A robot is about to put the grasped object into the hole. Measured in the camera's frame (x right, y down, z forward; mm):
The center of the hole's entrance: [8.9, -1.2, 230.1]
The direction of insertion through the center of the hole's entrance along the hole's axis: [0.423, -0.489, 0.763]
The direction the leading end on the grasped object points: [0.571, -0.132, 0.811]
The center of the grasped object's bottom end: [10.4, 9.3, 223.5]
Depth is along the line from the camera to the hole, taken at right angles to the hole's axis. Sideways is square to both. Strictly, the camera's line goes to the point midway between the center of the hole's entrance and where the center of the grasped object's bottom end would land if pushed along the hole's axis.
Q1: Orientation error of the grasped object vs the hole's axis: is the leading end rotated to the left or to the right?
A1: right
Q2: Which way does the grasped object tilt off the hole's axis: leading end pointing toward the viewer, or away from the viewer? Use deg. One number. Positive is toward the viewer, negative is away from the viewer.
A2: -11
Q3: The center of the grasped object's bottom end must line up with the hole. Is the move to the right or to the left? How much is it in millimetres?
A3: 7.9 mm left
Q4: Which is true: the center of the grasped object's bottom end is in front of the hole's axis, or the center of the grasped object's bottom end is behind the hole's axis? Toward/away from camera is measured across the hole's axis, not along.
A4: behind
